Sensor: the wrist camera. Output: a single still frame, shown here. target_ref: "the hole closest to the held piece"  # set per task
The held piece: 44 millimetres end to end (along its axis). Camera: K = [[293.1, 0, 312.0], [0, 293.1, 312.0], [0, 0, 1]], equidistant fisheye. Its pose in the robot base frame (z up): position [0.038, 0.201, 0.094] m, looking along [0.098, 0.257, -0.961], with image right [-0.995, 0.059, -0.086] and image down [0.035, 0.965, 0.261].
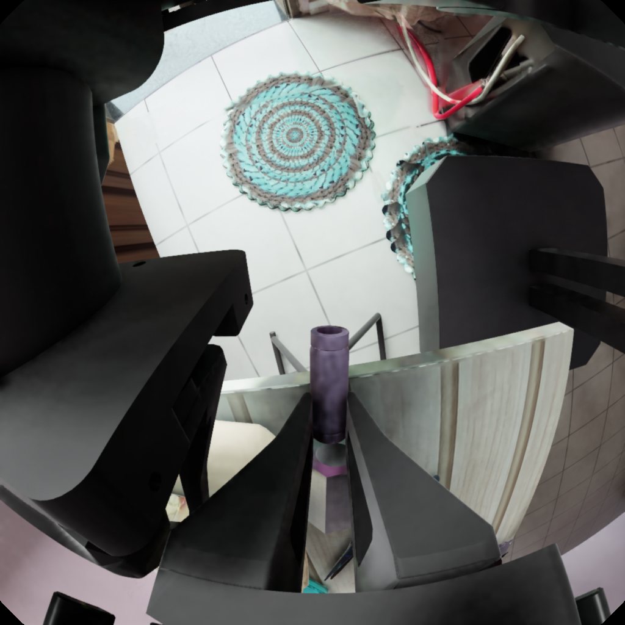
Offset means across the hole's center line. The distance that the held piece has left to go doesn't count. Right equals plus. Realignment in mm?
2.3 mm
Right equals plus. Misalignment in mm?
-2.3 mm
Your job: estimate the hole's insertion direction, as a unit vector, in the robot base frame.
[0.04, 1.00, 0.00]
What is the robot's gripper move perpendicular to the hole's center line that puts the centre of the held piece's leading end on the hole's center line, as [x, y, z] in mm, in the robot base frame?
[-2.4, 0.1, 4.9]
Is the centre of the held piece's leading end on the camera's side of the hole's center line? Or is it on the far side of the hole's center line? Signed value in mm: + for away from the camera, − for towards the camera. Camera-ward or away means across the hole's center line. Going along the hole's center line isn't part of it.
4.9
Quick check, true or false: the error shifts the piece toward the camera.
False
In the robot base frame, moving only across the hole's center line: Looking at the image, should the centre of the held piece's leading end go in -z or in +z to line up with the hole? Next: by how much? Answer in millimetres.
+z, 4.9 mm
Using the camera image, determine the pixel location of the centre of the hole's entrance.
[334, 453]
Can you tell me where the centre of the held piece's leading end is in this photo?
[329, 434]
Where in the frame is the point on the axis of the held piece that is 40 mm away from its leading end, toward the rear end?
[329, 341]
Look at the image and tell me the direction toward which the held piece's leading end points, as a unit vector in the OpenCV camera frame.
[0.02, 0.97, 0.25]
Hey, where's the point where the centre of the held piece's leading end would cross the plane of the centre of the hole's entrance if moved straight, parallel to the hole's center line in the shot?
[329, 445]
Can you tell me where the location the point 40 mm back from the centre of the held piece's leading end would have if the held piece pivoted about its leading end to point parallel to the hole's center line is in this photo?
[330, 341]
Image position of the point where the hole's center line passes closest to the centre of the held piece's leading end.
[335, 442]
